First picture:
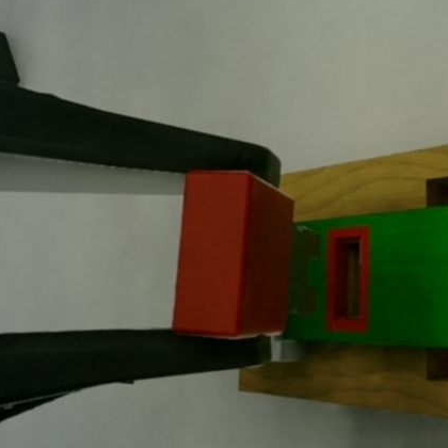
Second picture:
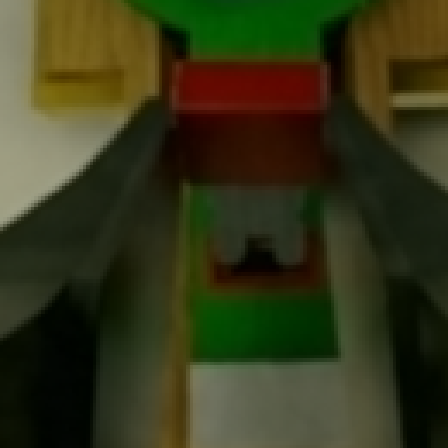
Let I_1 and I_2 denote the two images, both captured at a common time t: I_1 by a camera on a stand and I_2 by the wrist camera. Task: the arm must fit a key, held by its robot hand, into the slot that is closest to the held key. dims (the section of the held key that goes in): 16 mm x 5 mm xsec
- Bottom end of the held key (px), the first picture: (311, 274)
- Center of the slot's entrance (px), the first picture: (346, 278)
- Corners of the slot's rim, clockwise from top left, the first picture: (336, 240), (359, 238), (358, 318), (334, 318)
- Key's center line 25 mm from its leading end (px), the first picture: (274, 266)
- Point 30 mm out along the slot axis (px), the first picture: (246, 268)
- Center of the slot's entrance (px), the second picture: (262, 260)
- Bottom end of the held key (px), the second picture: (260, 258)
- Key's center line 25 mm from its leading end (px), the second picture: (255, 184)
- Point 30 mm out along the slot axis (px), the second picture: (257, 259)
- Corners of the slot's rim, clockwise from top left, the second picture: (217, 244), (306, 241), (308, 276), (217, 279)
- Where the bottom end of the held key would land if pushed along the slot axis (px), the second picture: (261, 258)
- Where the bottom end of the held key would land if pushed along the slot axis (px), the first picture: (348, 277)
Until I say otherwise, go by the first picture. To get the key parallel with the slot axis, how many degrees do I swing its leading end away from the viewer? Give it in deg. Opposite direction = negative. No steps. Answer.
-27
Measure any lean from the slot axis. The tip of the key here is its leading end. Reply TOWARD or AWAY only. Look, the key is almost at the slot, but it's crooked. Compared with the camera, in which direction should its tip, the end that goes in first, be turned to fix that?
TOWARD
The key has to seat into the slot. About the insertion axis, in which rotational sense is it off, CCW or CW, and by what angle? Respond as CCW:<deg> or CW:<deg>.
CW:3
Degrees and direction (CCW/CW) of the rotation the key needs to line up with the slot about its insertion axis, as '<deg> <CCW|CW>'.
3 CCW
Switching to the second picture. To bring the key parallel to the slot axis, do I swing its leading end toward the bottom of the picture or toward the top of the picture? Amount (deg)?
Up, 27°
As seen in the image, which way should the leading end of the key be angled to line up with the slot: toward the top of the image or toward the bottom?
top
